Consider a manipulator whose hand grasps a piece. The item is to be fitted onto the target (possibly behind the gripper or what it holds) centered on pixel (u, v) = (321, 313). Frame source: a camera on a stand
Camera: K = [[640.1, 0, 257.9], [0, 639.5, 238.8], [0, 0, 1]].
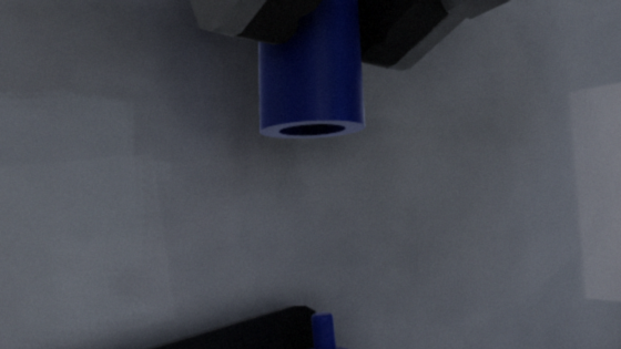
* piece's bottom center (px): (312, 130)
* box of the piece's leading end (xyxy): [259, 120, 365, 138]
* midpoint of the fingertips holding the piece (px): (293, 31)
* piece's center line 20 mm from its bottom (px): (308, 19)
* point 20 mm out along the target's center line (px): (309, 213)
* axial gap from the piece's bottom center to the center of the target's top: 35 mm
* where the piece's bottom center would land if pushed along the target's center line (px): (334, 321)
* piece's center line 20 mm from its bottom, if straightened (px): (298, 16)
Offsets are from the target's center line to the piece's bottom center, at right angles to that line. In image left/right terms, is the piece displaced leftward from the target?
No
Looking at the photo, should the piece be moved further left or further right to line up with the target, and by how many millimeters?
Further left, 2 mm
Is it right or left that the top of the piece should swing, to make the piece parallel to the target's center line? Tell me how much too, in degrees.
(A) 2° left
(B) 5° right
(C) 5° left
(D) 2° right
C
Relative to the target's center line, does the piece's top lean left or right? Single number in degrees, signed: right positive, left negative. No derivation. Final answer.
5
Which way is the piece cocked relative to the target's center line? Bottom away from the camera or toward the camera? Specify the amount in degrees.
toward, 6°
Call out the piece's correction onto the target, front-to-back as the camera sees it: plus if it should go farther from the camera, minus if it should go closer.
+8 mm
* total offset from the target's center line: 8 mm
